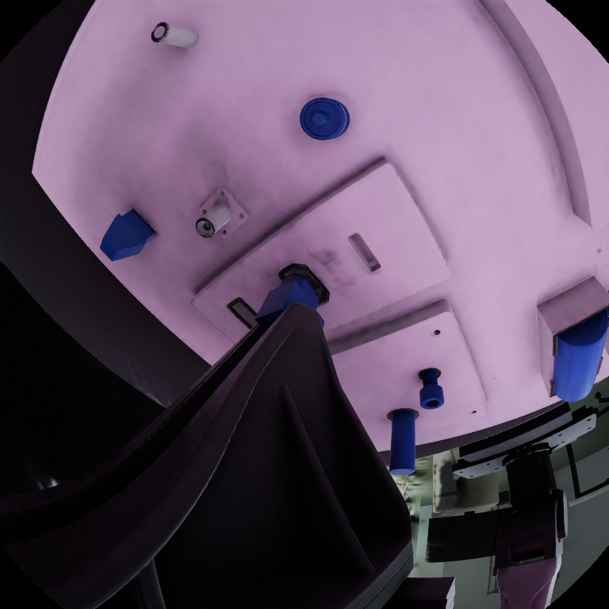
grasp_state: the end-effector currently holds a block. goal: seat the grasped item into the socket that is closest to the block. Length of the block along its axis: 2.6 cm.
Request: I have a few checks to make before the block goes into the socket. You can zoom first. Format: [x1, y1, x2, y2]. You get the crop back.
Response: [250, 240, 350, 340]
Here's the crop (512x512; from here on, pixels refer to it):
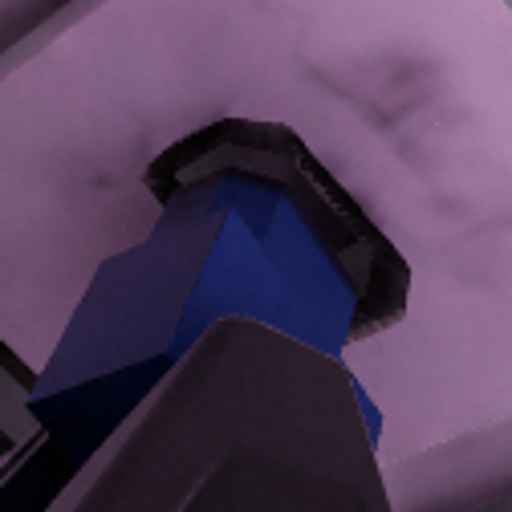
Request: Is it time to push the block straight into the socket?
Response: Yes. It's lined up and straight, so guide it straight in.
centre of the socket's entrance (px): (283, 231)
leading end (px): (277, 255)
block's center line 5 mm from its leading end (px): (262, 293)
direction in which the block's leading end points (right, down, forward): [0.22, -0.62, 0.75]
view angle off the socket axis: 38 deg
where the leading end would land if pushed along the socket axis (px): (284, 234)
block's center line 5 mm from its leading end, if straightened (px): (263, 294)
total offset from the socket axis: 0.3 mm
